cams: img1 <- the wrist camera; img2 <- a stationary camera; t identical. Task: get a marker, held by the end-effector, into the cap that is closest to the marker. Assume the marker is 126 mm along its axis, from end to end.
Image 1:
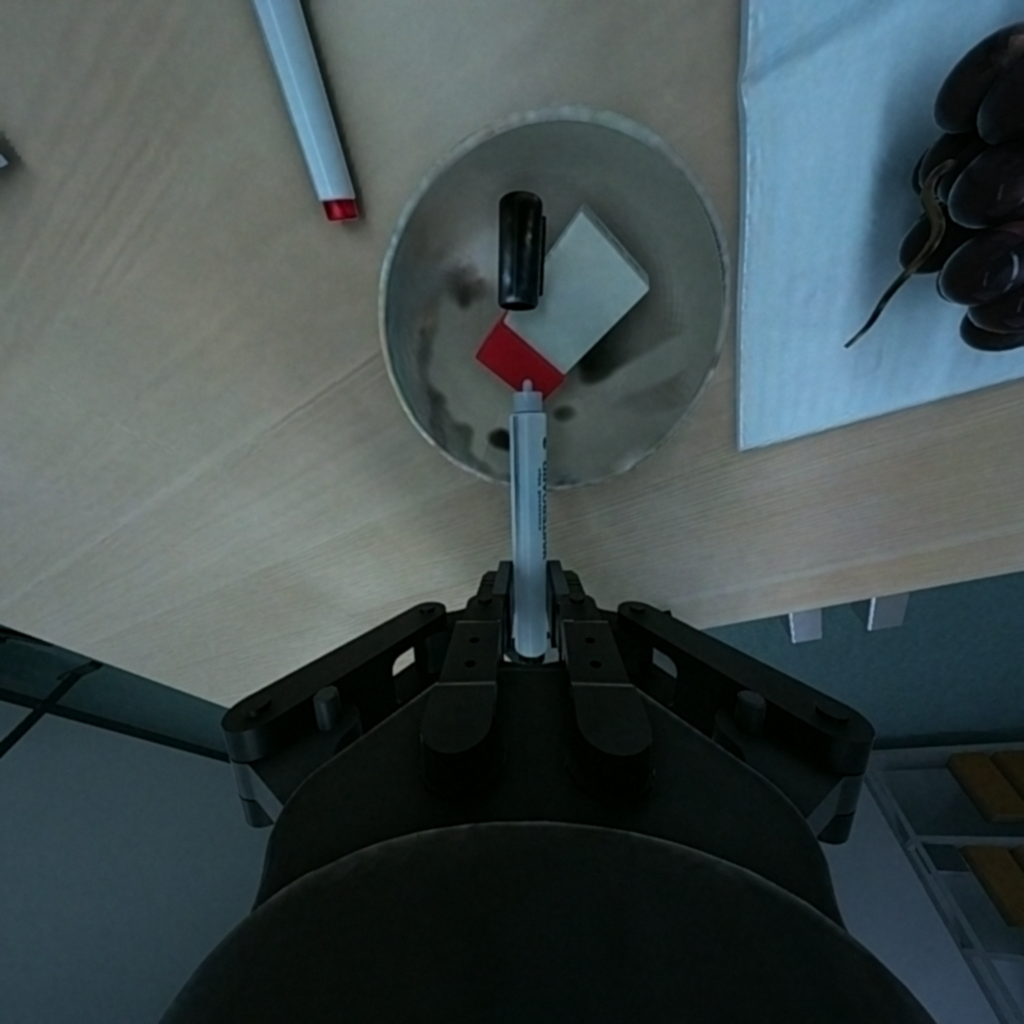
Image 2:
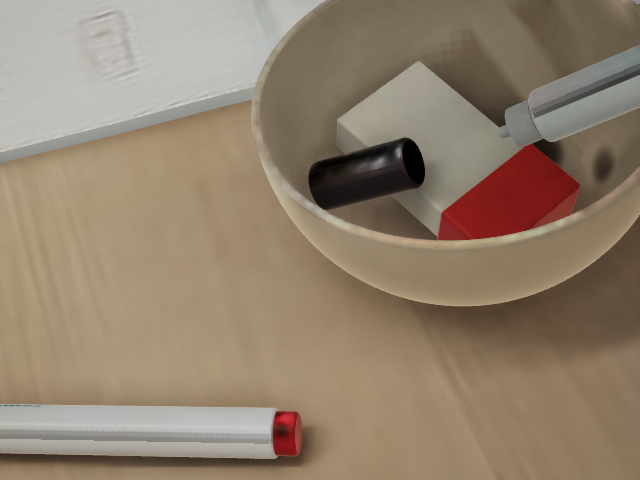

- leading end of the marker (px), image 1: (527, 379)
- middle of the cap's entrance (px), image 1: (518, 306)
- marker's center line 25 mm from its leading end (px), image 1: (528, 443)
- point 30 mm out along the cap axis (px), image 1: (516, 393)
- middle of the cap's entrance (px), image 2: (413, 162)
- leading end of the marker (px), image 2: (498, 134)
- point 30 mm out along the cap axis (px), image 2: (512, 136)
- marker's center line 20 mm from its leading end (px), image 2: (563, 107)
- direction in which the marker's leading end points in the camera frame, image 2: [-0.79, 0.32, 0.52]
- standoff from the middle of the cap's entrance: 24.8 mm
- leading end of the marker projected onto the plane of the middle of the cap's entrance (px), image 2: (419, 155)
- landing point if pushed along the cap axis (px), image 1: (529, 308)

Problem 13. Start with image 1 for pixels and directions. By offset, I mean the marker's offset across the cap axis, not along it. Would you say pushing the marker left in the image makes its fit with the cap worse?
No

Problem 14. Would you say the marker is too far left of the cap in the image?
No

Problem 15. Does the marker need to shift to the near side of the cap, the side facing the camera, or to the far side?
near

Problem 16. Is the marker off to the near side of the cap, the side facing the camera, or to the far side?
far

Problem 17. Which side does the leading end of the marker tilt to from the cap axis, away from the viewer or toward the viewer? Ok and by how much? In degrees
away, 7°

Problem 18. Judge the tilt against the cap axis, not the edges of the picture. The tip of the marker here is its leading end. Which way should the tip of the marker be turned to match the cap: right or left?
Right
